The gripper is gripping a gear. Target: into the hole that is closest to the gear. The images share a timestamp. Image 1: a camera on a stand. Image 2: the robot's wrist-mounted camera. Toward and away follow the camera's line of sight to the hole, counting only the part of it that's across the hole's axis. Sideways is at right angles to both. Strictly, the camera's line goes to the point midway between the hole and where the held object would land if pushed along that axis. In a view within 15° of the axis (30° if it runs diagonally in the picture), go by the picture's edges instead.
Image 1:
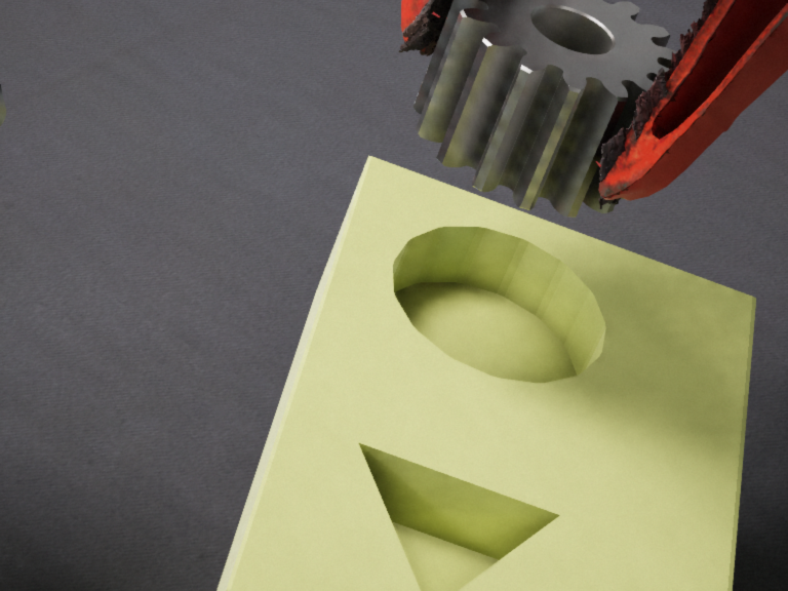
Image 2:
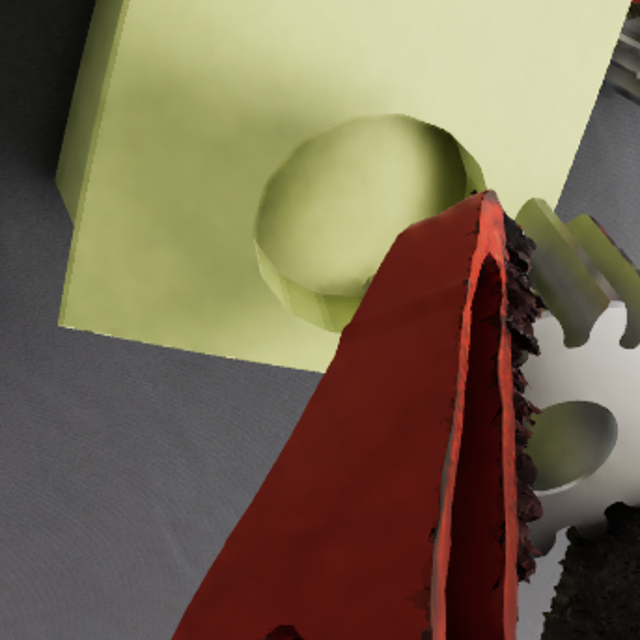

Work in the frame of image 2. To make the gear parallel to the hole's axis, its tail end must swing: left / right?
right
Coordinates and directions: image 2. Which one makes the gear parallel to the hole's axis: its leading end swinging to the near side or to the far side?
far side
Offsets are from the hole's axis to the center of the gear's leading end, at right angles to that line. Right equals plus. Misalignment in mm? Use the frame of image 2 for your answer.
8 mm
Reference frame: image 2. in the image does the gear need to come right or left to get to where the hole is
left
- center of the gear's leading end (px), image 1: x=524, y=146
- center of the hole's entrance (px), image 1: x=499, y=301
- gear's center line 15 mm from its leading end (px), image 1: x=552, y=77
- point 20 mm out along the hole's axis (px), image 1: x=535, y=224
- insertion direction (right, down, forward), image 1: [-0.30, 0.72, 0.62]
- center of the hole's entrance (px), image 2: x=375, y=230
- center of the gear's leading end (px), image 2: x=493, y=329
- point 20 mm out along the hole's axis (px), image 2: x=402, y=283
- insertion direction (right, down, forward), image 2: [-0.27, -0.32, 0.91]
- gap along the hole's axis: 38 mm
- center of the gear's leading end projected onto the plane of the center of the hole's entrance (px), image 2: x=423, y=221
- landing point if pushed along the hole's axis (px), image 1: x=457, y=298
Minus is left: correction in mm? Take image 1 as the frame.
8 mm
